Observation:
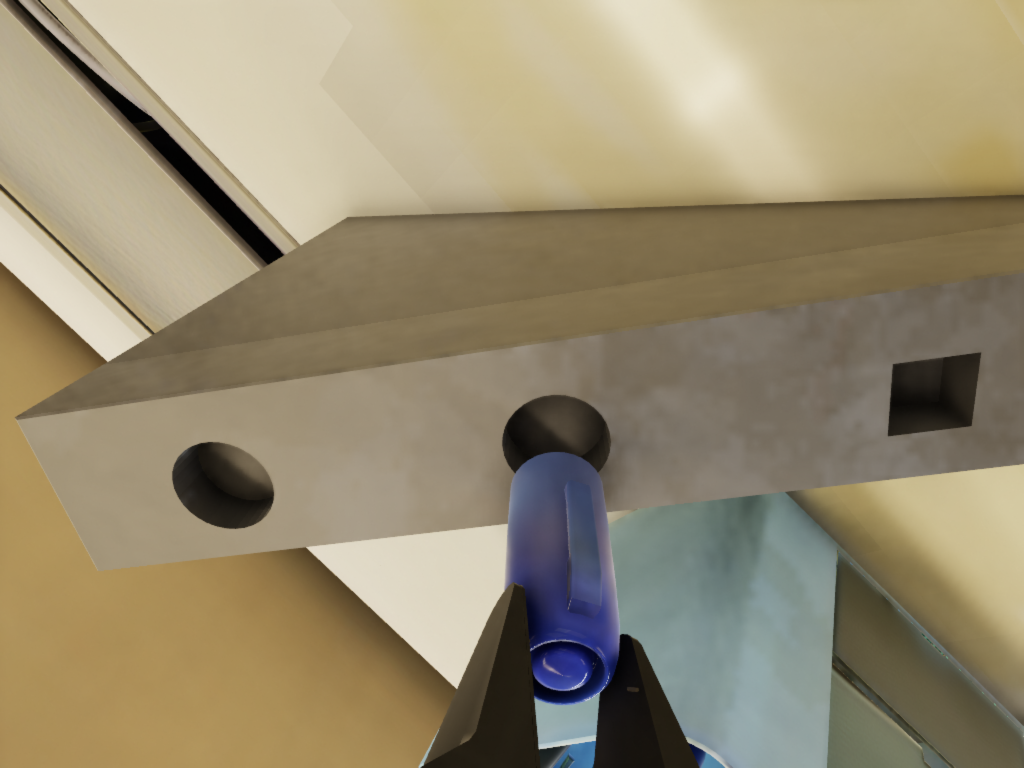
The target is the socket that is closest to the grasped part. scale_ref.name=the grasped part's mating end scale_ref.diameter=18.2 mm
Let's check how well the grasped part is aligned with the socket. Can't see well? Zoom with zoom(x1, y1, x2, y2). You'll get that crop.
zoom(270, 290, 730, 750)
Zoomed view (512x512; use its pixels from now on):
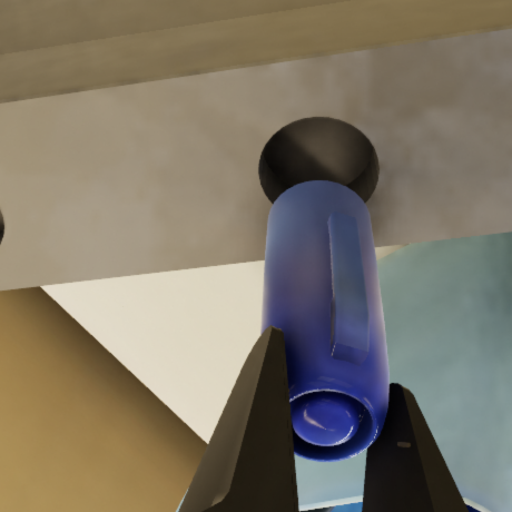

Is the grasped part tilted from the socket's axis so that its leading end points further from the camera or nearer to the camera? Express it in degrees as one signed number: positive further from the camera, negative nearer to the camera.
-0.2

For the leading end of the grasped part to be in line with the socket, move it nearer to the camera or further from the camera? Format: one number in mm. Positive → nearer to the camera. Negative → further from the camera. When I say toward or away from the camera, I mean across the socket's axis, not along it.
7
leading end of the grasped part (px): [319, 222]
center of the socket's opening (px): [318, 171]
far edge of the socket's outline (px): [320, 222]
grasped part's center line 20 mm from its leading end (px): [321, 296]
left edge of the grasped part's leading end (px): [267, 224]
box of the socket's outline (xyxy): [258, 116, 379, 222]
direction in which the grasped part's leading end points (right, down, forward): [0.04, -0.41, 0.91]
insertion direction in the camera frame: [0.04, -0.41, 0.91]
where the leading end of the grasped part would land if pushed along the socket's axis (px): [318, 205]
